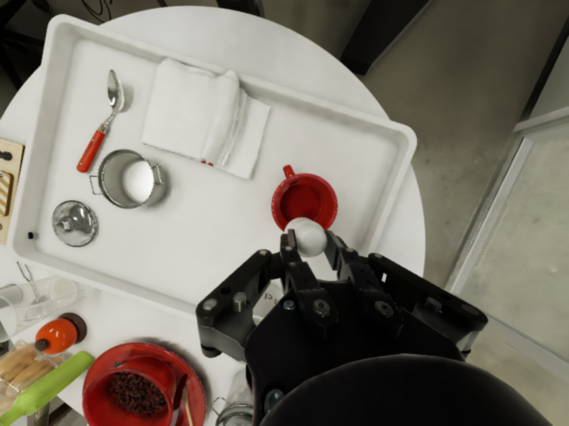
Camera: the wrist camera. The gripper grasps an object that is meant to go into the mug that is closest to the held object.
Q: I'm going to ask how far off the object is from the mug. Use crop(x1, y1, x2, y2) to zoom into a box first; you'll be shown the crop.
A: crop(210, 130, 400, 320)
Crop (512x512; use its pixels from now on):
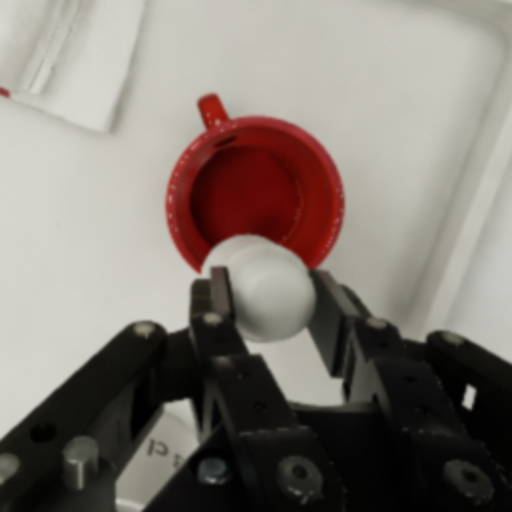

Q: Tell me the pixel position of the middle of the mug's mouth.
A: (255, 206)

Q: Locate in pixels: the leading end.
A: (247, 282)

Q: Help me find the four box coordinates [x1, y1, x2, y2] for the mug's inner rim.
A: [175, 125, 336, 284]

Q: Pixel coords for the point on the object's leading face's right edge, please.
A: (293, 282)

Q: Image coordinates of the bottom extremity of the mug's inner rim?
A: (254, 286)

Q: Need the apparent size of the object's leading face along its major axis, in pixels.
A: 95 px

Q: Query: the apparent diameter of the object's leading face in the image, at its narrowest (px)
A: 93 px

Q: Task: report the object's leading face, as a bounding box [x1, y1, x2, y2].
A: [199, 234, 293, 329]

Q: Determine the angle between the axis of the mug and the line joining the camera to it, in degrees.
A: 5 deg

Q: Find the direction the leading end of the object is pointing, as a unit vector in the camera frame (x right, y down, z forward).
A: [-0.04, 0.05, 1.00]

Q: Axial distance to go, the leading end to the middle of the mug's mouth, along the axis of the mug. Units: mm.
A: Hard to tell when looking along the axis: probably 0 to 22 mm. A side view would help.

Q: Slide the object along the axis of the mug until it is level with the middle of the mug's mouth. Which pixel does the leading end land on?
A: (245, 275)

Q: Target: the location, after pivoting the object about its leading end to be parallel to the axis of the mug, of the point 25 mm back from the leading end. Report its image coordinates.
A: (250, 294)

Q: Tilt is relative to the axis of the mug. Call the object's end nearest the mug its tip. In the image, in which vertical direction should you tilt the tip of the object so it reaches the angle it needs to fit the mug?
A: Up

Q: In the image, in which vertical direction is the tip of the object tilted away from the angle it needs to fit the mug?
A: Down

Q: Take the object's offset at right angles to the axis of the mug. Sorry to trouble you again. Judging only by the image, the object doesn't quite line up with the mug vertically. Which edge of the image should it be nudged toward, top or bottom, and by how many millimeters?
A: Top, 36 mm

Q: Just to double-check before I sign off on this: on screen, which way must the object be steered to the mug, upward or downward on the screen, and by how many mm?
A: Upward, 36 mm

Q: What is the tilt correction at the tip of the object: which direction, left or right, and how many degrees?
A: Right, 5°
